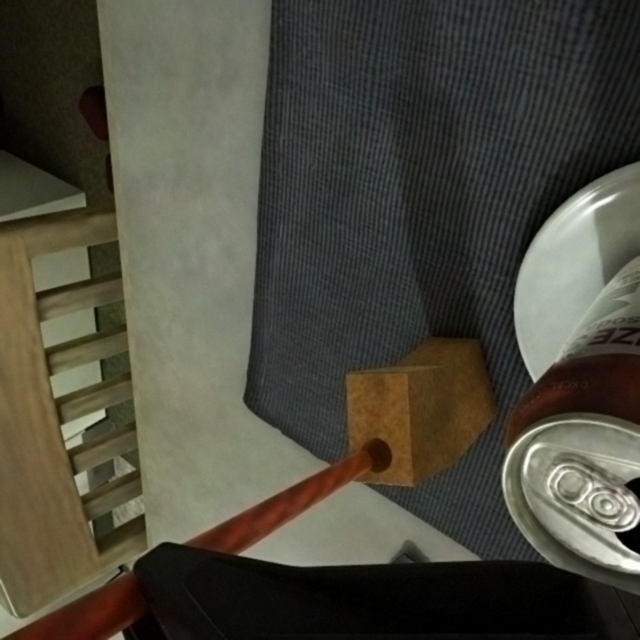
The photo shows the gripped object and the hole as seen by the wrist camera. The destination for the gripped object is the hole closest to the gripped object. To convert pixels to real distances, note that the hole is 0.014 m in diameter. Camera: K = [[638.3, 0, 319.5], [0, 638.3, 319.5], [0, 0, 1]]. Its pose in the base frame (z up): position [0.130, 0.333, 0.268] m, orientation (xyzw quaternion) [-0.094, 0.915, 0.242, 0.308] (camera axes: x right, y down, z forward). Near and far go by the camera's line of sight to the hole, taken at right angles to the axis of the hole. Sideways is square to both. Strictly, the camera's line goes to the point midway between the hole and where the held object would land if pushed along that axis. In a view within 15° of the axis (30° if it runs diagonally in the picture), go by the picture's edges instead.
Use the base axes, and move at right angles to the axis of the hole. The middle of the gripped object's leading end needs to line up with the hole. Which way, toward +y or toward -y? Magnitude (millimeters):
-y, 1.5 mm
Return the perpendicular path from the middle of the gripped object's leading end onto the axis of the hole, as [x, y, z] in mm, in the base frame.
[-1.6, -1.5, -0.8]
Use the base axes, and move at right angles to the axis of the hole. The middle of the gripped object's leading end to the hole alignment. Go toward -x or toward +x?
-x
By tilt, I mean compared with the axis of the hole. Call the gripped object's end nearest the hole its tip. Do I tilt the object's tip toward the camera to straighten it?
Yes.
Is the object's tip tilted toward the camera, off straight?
No.
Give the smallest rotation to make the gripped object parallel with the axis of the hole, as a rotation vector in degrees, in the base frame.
[-5, 8, 4]
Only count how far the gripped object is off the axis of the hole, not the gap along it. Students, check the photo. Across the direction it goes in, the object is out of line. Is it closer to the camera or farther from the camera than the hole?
Farther
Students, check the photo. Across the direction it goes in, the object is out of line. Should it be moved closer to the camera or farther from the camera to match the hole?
Closer
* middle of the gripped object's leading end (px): [362, 461]
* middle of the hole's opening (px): [376, 455]
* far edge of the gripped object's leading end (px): [353, 464]
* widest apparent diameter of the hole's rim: 35 px
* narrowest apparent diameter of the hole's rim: 31 px
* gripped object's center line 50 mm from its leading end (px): [318, 486]
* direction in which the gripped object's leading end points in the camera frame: [0.35, 0.04, 0.94]
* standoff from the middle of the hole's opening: 7.9 mm
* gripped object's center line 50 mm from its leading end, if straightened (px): [295, 487]
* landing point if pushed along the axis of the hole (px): [371, 457]
